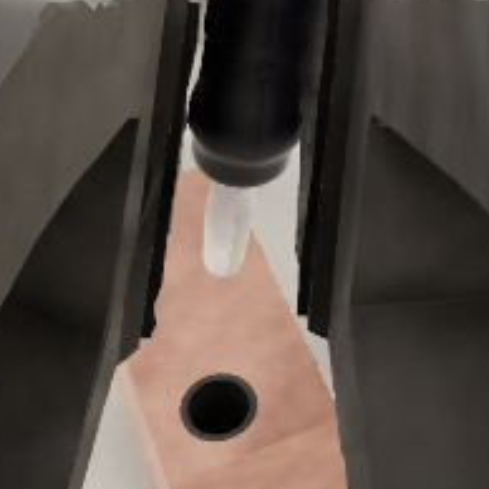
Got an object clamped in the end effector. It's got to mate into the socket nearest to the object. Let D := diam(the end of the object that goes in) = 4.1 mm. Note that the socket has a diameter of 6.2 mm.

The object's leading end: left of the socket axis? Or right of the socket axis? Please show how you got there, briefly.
Bottom at [222, 265], socket at [218, 406]
Gap along the axis ≈ 21.3 mm
Pushed straight in, it lands at [244, 403]
Its miss has a component of 26.0 px right
Scale that way ≈ 10.35 px/mm
Offset = 26.0 / 10.35 = 2.5 mm
=> Right
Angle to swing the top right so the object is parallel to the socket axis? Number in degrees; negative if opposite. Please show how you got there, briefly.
Bottom at [222, 265]
20 mm back along its center line: [238, 107]
If it were straight, that would be at [196, 106]
The difference has a component of 41.4 px right
At about 12.68 px/mm, that's 41.4 / 12.68 = 3.3 mm
Its top leans asin(3.3 / 20) = 9° that way, so its bottom points left
=> -9
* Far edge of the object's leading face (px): [219, 249]
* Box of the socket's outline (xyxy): [187, 379, 250, 435]
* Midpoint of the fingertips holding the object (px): [249, 45]
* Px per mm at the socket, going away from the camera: 8.8
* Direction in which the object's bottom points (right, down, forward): [-0.15, 0.76, 0.64]
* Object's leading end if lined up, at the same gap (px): [193, 269]
